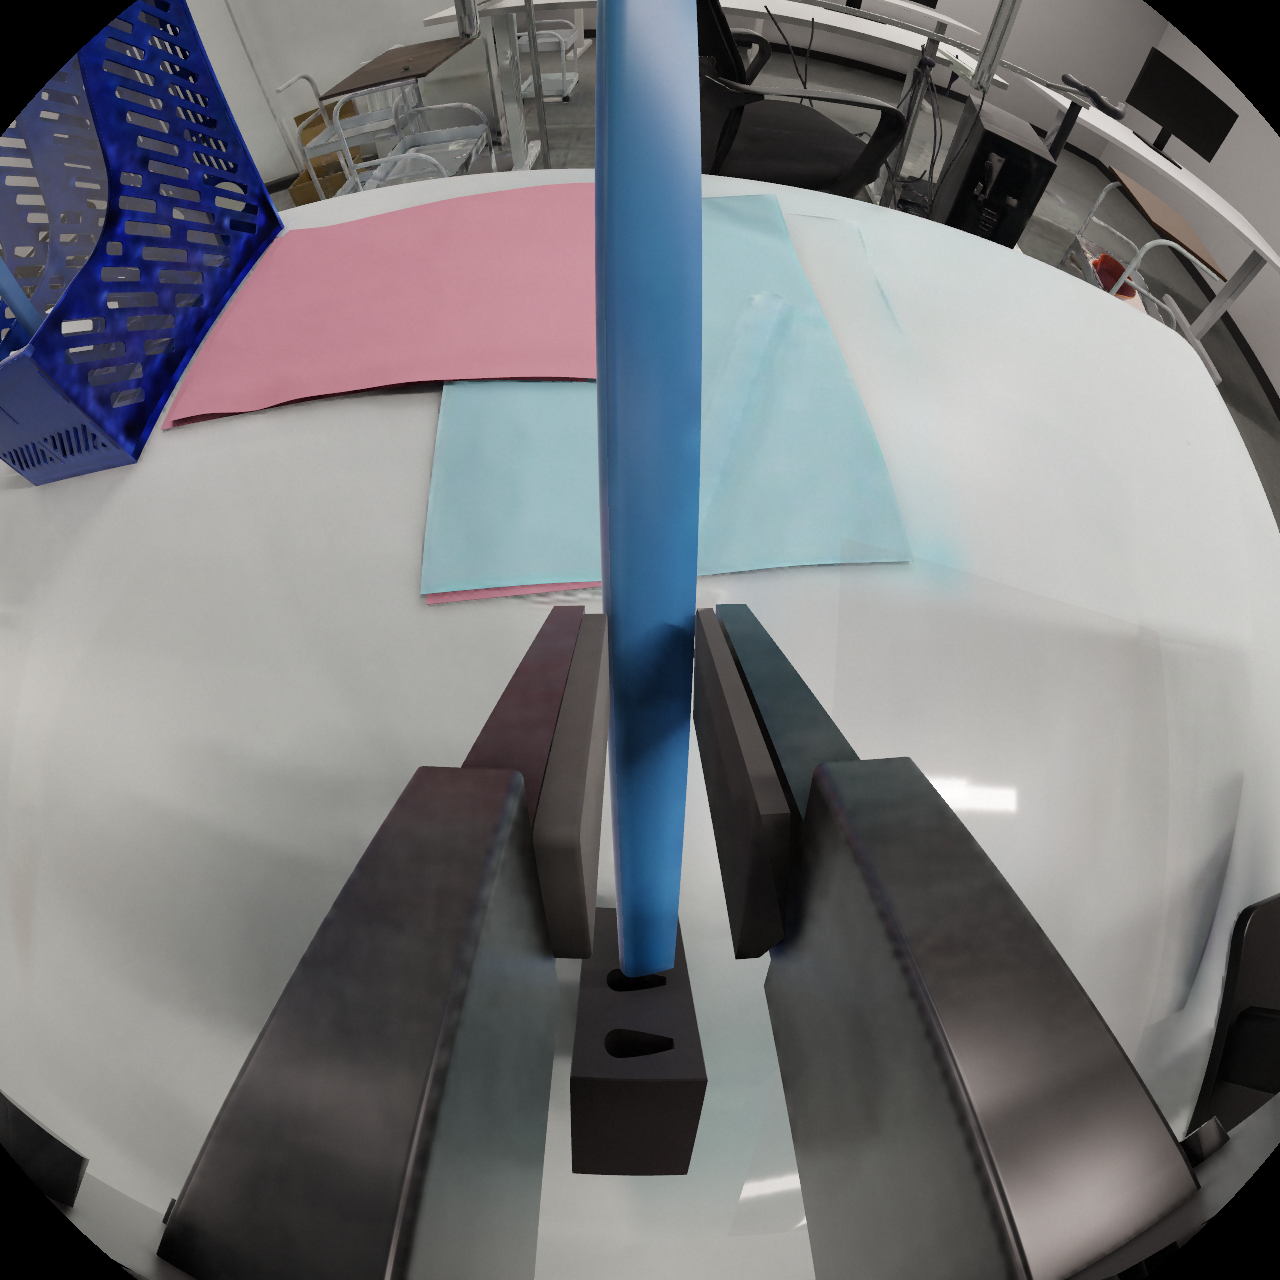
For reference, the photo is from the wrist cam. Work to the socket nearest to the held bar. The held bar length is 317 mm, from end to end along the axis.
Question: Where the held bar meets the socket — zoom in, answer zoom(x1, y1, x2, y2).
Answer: zoom(580, 800, 820, 1040)
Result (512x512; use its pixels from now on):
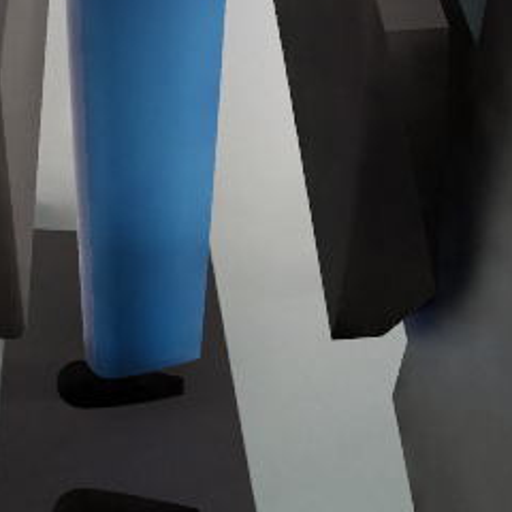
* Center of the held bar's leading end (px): [142, 350]
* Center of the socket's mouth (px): [120, 384]
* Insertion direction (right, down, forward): [-0.06, 1.00, 0.08]
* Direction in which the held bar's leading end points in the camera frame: [0.00, 0.89, 0.45]
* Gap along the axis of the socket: 6.9 mm
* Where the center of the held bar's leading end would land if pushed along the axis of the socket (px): [138, 393]
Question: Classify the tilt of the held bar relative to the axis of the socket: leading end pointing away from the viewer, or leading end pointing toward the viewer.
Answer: Away
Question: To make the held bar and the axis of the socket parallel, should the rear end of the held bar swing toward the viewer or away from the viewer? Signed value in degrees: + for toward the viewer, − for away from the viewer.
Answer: -22.1
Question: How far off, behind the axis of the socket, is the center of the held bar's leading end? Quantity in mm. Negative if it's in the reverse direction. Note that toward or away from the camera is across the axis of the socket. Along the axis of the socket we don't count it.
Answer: -1.5
